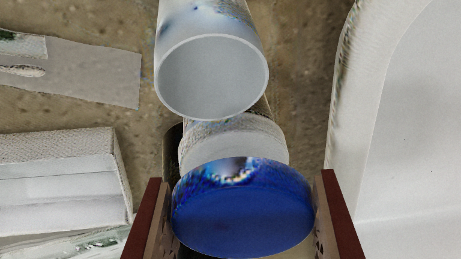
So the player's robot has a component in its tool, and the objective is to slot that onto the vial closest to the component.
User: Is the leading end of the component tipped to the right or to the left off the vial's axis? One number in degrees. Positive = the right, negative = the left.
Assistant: 6
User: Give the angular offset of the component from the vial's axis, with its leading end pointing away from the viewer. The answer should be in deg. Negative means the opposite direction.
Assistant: 0
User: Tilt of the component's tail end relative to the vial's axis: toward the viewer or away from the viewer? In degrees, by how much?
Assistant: 0°
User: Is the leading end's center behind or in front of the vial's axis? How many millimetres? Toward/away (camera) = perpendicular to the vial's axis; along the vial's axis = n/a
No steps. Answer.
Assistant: 15.5 mm behind
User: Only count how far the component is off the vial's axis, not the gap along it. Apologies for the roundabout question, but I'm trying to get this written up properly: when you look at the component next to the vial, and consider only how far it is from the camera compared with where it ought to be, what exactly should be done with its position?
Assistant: Move it closer to the camera
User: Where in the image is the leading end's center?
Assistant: (241, 198)
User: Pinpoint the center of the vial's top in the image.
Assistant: (212, 82)
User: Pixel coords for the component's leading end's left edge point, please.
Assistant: (173, 202)
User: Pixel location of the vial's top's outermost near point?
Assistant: (204, 34)
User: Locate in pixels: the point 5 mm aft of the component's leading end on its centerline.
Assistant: (242, 213)
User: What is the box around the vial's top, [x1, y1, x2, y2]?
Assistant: [154, 34, 269, 121]
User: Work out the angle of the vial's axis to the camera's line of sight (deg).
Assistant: 42
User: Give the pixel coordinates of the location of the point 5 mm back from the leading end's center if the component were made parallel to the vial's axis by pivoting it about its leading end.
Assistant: (244, 213)
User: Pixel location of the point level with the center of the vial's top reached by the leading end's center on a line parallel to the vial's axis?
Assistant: (228, 114)
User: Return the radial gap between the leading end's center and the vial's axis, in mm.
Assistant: 15.9
